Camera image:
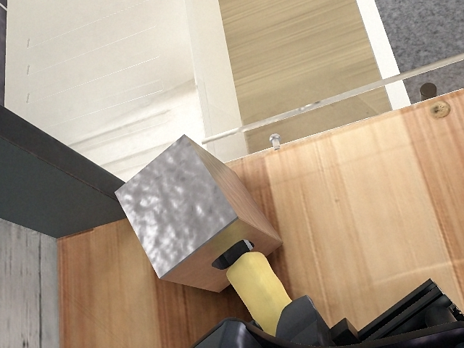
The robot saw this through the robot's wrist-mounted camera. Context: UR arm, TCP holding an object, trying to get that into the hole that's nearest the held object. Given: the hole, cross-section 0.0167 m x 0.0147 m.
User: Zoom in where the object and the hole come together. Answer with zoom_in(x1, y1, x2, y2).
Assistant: zoom_in(160, 198, 310, 348)
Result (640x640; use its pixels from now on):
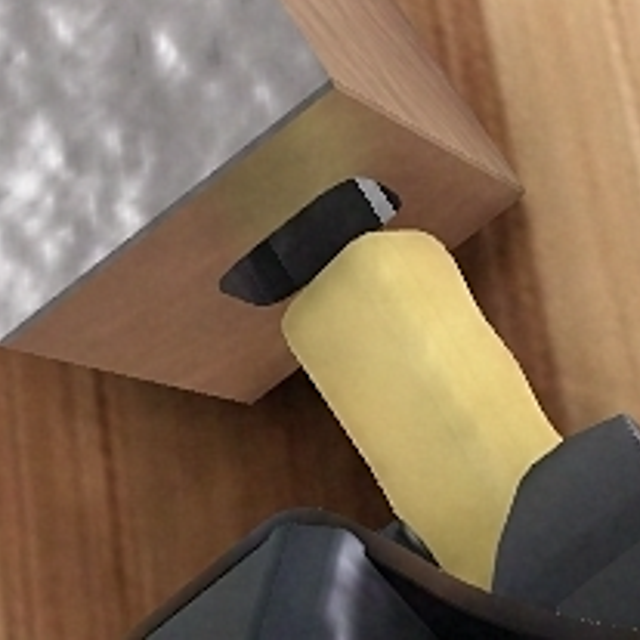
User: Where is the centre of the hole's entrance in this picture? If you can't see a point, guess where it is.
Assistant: (310, 243)
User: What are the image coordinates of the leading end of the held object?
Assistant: (347, 267)
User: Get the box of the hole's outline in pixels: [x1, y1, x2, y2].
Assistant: [218, 177, 400, 305]
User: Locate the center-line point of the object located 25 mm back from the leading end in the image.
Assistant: (505, 512)
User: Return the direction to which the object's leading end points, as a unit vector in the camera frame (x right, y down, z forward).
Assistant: [-0.51, -0.73, 0.46]
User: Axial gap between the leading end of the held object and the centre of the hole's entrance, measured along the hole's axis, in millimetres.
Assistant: 4 mm
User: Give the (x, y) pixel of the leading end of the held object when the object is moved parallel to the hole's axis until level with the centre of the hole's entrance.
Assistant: (325, 232)
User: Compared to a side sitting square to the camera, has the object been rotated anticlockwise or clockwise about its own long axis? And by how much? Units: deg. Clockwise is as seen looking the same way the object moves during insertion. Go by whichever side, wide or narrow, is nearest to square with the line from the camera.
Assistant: Anticlockwise, 34°
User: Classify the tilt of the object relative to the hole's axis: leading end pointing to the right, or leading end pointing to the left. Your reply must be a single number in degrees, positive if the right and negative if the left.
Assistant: -1
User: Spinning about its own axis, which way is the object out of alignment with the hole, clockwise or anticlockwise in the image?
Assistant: It's out anticlockwise.
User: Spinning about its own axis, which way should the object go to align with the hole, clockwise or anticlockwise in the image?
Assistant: It should go clockwise.
